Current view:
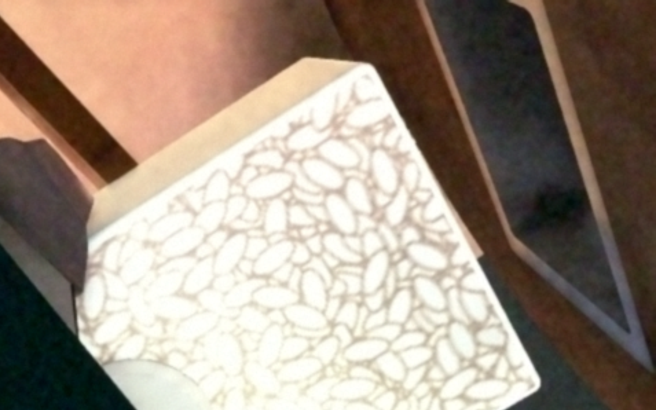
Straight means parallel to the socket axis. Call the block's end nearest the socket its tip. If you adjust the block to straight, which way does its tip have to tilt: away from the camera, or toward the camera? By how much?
Toward the camera, 2 degrees
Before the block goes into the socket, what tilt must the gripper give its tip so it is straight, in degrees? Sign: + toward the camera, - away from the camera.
+2°
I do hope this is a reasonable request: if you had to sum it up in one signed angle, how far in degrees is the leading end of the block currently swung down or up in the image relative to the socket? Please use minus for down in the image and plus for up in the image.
+2°
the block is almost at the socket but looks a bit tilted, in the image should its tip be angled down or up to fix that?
its tip should be angled down.
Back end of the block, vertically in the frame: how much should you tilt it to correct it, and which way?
2°, up
